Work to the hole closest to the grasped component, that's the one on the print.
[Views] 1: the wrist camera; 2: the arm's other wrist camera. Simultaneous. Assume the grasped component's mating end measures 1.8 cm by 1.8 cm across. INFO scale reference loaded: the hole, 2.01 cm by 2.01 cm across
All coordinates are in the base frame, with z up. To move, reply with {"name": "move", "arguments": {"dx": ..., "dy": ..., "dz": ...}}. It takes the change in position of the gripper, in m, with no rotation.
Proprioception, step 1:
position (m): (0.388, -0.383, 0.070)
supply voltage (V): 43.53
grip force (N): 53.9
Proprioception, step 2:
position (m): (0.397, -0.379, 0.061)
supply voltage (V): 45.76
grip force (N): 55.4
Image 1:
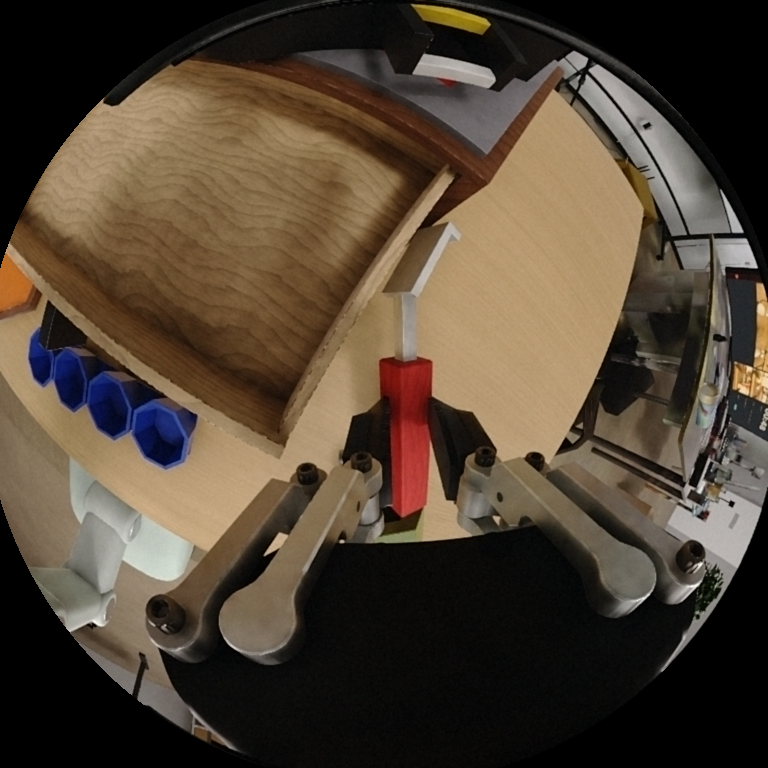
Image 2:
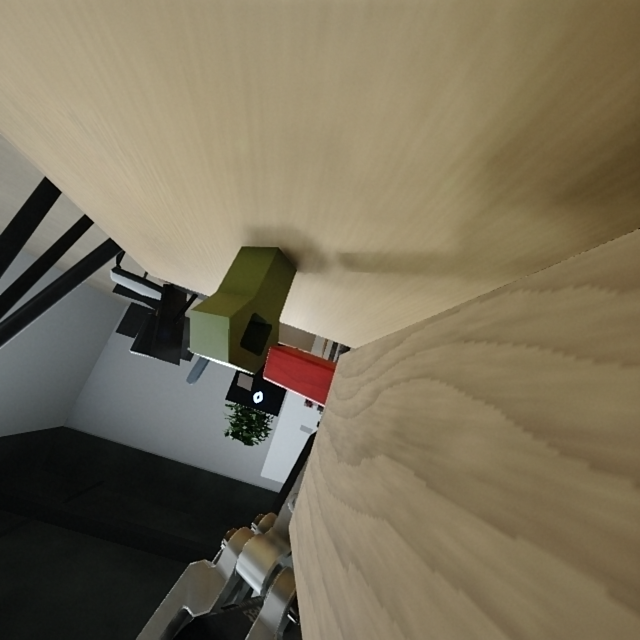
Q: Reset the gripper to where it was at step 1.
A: {"name": "move", "arguments": {"dx": -0.009, "dy": -0.004, "dz": 0.009}}
